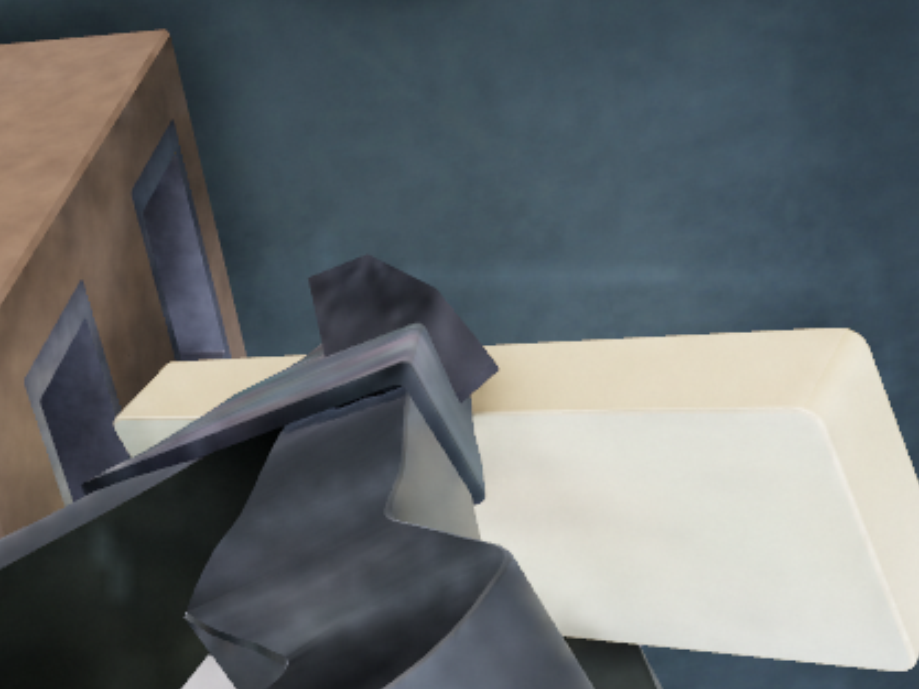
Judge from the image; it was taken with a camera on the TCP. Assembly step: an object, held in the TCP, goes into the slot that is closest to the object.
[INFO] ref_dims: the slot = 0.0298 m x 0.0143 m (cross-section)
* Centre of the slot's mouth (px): [99, 472]
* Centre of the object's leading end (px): [190, 482]
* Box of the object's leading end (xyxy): [106, 361, 266, 600]
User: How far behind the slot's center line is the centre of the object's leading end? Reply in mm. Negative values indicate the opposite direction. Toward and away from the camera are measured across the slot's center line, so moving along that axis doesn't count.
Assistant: 7.1
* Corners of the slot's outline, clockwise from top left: [85, 316], [150, 532], [113, 623], [39, 400]
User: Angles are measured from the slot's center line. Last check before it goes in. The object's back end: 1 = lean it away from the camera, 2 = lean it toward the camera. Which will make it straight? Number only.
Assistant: 1
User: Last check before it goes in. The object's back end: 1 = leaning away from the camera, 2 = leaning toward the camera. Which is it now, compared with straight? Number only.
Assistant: 2
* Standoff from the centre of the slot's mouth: 7.6 mm
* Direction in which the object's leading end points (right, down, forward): [-0.70, 0.05, 0.72]
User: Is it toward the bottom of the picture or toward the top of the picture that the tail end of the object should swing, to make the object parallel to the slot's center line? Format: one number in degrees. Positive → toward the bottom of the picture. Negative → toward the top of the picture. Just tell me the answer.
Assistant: -0.9
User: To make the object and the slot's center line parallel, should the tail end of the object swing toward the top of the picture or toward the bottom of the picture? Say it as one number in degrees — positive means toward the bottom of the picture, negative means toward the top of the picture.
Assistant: -0.9
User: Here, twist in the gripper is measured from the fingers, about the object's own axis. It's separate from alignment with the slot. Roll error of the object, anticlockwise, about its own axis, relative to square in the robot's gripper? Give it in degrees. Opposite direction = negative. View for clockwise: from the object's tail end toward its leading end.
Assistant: -1.2
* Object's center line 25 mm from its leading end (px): [368, 487]
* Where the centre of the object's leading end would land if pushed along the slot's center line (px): [124, 482]
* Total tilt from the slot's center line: 27.5°
